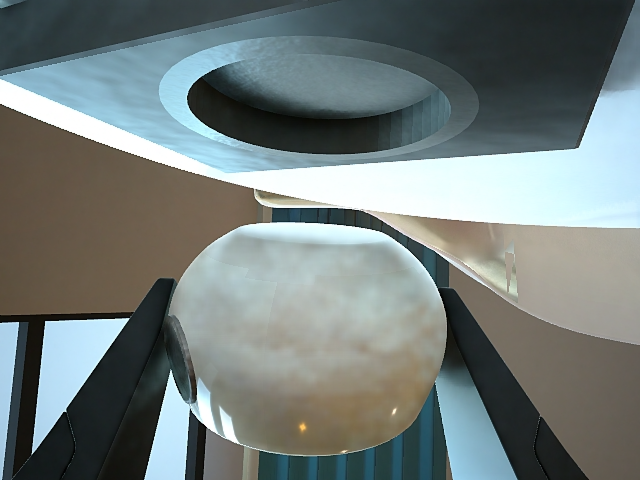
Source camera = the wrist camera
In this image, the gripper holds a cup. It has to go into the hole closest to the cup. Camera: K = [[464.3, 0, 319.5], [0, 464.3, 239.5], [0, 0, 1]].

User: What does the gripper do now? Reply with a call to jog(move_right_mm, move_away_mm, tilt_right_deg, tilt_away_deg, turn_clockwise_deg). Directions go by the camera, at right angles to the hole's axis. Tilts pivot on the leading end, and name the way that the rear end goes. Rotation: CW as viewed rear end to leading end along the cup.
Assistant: jog(0.3, 0.0, 0, -14, 0)

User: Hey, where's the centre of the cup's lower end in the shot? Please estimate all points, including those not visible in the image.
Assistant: [312, 231]

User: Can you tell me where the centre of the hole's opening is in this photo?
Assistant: [318, 117]

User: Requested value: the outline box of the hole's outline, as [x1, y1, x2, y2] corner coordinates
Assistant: [187, 53, 450, 154]

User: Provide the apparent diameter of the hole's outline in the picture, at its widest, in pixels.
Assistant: 263 px

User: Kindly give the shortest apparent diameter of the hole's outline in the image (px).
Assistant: 99 px

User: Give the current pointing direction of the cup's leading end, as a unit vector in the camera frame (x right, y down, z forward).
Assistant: [0.05, -0.99, -0.15]

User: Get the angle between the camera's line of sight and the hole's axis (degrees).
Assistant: 69°

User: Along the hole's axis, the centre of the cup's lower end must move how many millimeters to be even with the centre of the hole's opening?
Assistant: 28 mm

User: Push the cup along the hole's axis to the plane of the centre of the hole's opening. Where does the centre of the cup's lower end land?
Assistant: [317, 117]

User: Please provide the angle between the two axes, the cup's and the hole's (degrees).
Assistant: 14°
